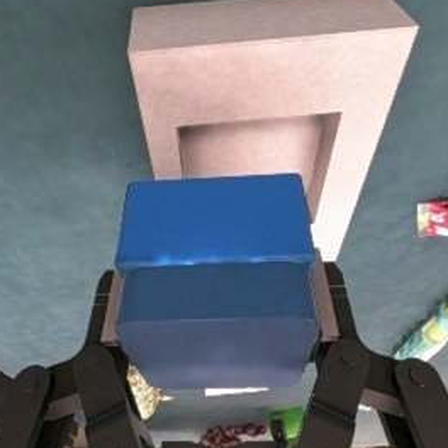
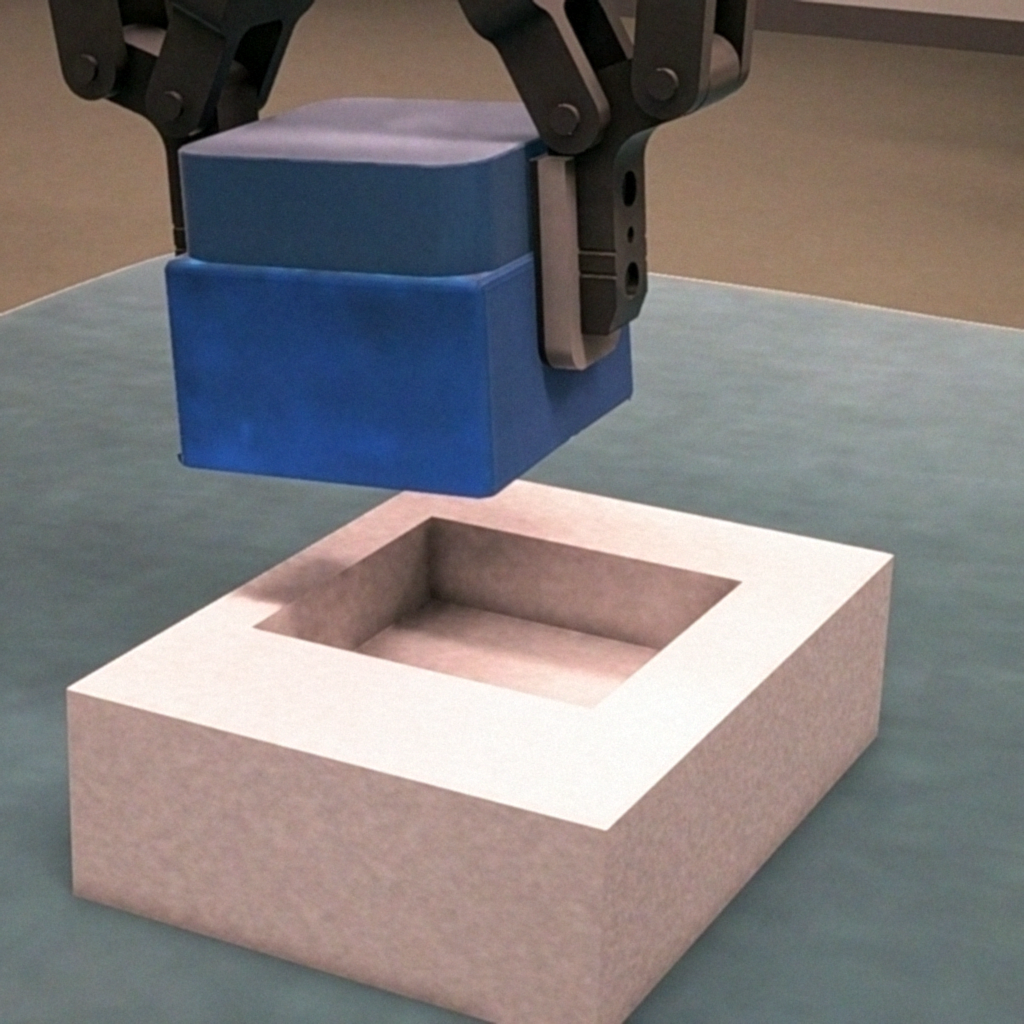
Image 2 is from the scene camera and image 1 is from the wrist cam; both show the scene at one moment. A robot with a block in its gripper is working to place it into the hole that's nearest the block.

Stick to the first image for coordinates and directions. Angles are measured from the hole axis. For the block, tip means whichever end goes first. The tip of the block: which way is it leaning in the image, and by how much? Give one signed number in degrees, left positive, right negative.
-5°
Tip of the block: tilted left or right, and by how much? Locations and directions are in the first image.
Right by 5°
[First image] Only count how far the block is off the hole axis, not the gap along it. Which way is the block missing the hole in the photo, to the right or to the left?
It's missing it to the left.
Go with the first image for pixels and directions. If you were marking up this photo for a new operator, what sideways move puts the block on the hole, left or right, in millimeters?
Right, 20.4 mm
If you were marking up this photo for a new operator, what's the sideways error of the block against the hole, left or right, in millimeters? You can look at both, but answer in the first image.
Left, 20.4 mm
